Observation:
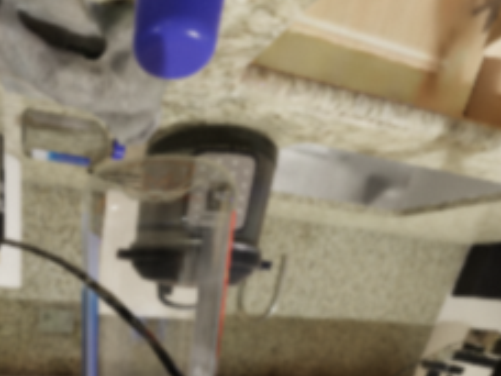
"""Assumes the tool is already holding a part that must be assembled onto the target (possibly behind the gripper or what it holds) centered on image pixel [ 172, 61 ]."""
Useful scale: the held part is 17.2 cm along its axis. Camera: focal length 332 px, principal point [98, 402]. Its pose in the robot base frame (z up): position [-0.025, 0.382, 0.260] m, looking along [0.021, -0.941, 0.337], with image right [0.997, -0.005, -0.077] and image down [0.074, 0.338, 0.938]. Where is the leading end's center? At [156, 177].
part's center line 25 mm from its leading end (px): [152, 242]
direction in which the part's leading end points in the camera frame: [0.01, -0.96, -0.28]
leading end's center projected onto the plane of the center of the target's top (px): [168, 68]
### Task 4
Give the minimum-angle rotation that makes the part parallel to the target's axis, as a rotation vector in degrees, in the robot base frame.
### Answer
[4, -4, 0]
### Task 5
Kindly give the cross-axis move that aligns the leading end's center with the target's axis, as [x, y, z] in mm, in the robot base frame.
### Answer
[0.4, 4.3, 0.0]
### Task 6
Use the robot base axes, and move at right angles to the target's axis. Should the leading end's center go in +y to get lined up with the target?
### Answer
yes
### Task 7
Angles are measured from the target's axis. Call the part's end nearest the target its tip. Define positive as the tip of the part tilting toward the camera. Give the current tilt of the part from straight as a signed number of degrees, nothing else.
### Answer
-3.1
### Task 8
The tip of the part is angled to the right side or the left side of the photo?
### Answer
It is angled to the left side.
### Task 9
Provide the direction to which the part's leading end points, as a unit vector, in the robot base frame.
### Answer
[-0.06, -0.06, -1.00]
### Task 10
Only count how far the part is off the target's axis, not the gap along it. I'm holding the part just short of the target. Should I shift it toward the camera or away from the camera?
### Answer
I should shift it toward the camera.
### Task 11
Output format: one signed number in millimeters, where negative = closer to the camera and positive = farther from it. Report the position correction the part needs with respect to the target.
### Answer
-4.2
